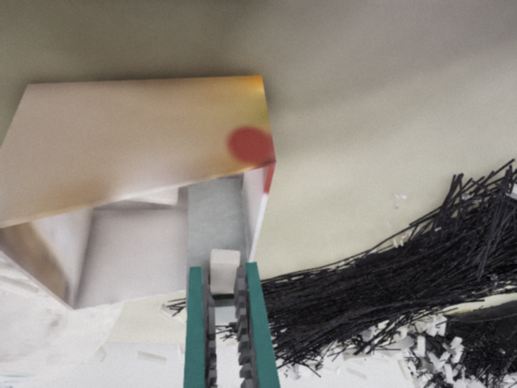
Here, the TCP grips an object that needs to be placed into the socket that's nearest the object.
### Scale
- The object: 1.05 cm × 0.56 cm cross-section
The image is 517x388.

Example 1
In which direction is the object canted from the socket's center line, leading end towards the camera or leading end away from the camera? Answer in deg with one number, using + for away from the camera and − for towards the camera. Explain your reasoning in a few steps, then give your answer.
Leading end at (223, 287)
30 mm back along its center line: (225, 258)
If it were straight, that would be at (223, 259)
The difference has a component of 1.0 px away from the camera
At about 2.61 px/mm, that's 1.0 / 2.61 = 0.4 mm
Its back end leans asin(0.4 / 30) = 1° that way, so its leading end points towards the camera
Answer: -1
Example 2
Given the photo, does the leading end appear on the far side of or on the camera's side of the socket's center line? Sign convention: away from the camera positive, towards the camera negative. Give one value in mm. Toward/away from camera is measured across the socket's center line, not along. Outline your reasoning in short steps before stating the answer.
Leading end at (223, 287), socket at (223, 291)
Gap along the axis ≈ 0.7 mm
Pushed straight in, it lands at (223, 287)
Its miss has a component of 3.6 px away from the camera
Scale that way ≈ 2.28 px/mm
Offset = 3.6 / 2.28 = 1.6 mm
Answer: 1.6
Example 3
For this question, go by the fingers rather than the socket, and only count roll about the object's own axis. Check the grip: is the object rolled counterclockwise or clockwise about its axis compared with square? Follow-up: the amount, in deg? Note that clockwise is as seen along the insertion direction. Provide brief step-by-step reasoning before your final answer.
Across its leading end, its midline runs from (211, 286) to (235, 287)
Square in the fingers, that would run from (211, 288) to (235, 286)
So it's rolled about 8° clockwise
Answer: Clockwise, 8°
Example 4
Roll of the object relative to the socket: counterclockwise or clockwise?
Clockwise
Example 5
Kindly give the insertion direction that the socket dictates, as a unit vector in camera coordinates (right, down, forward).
[-0.10, 0.56, 0.82]
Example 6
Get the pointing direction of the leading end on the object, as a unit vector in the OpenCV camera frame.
[-0.11, 0.57, 0.82]
